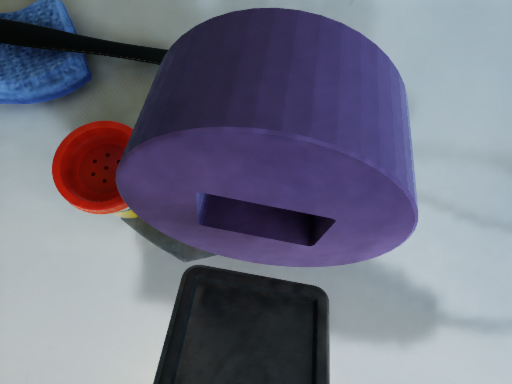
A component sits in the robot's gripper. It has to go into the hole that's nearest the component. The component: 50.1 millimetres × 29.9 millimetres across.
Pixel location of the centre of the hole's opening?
(260, 222)
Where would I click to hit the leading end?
(252, 288)
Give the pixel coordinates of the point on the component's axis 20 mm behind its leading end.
(244, 345)
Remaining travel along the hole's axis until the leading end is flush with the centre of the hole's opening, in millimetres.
24.7 mm
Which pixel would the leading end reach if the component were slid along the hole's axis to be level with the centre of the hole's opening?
(261, 227)
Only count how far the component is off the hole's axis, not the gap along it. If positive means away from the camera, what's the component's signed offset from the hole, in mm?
+5.0 mm
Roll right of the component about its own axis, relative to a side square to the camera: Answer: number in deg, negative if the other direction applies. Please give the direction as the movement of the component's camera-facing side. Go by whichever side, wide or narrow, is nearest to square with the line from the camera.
+6
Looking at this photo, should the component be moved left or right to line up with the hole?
It should be moved left.
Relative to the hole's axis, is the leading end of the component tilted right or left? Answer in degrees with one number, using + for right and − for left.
-1
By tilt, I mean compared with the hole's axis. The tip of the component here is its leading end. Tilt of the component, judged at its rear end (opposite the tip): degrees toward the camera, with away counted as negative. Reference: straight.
7°
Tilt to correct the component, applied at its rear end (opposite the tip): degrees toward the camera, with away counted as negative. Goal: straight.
-7°
